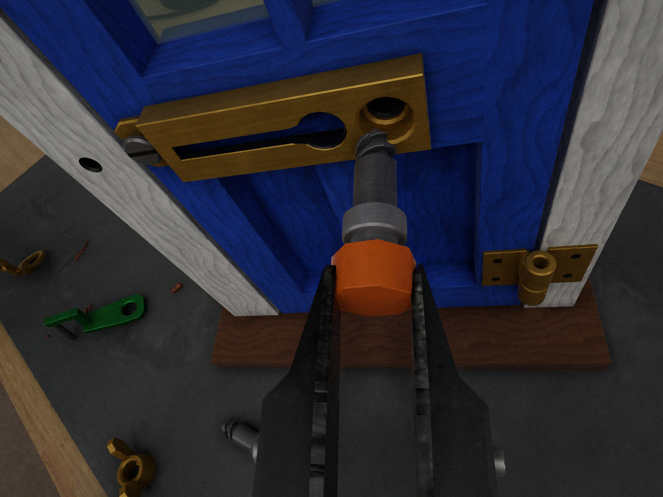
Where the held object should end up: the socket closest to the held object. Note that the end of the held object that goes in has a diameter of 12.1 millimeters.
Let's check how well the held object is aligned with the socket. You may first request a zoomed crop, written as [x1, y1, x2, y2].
[280, 20, 500, 240]
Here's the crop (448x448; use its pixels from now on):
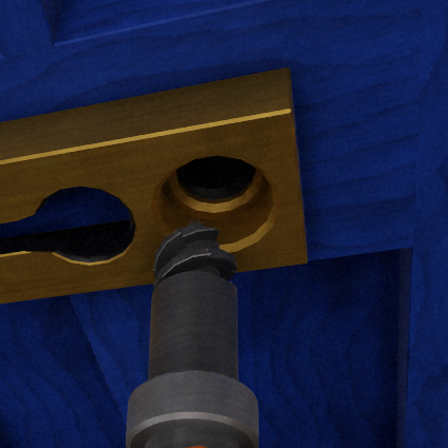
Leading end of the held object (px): (195, 224)
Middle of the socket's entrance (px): (215, 206)
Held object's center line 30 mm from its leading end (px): (192, 395)
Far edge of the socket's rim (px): (213, 248)
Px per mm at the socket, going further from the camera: 5.0
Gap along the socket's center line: 6.9 mm
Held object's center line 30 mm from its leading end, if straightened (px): (190, 387)
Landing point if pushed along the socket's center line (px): (196, 192)
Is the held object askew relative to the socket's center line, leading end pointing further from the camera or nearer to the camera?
Nearer
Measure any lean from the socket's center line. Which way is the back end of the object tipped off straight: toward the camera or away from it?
The back end is tipped away from the camera.
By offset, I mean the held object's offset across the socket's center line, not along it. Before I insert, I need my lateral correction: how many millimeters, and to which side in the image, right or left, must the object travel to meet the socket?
2.8 mm, right
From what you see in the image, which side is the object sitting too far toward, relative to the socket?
The left
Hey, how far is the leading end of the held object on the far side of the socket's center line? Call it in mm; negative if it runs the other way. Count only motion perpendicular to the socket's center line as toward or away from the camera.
-2.7
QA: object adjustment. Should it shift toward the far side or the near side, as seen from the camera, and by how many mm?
Far side, 2.7 mm
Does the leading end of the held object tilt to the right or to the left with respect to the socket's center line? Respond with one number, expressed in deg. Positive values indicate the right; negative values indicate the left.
0
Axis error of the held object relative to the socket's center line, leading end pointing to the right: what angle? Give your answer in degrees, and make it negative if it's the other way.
0
